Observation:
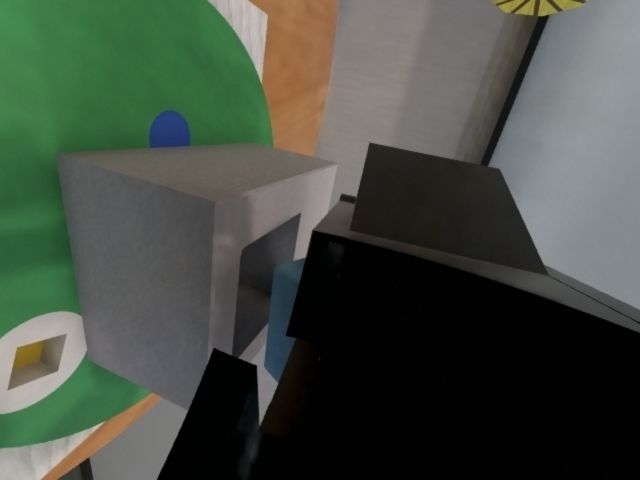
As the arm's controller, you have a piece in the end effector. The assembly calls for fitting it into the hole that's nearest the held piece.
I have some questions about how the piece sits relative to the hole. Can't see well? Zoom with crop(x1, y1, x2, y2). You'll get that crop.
crop(130, 160, 450, 480)
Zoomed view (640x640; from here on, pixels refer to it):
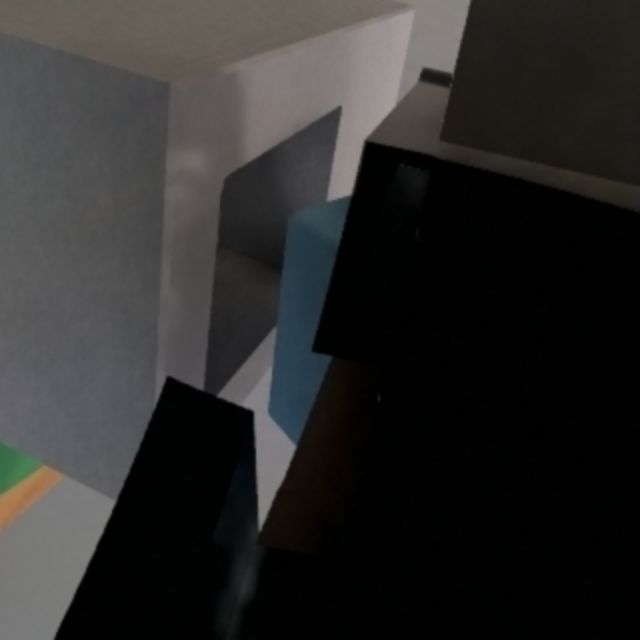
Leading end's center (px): (367, 278)
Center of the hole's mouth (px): (279, 243)
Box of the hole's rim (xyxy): [201, 103, 343, 414]
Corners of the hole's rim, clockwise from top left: (222, 178), (343, 103), (313, 281), (201, 414)
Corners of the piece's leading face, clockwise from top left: (284, 211), (461, 154), (421, 322), (263, 414)
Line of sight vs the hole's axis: 70°
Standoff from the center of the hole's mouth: 12 mm
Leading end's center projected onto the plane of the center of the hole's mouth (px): (287, 249)
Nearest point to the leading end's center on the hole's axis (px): (362, 273)
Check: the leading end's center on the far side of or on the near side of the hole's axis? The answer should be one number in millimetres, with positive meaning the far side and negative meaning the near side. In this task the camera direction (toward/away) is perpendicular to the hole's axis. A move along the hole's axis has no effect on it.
4
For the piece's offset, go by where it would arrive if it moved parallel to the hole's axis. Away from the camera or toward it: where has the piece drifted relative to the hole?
Away from it
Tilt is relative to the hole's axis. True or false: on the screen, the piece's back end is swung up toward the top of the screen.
False
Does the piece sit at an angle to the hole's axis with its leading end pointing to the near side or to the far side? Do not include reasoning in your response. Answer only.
Far side
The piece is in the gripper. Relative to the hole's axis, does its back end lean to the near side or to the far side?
Near side
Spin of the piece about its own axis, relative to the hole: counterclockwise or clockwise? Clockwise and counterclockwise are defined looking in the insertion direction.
Counterclockwise
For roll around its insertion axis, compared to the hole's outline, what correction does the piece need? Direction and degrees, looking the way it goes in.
Clockwise 3°
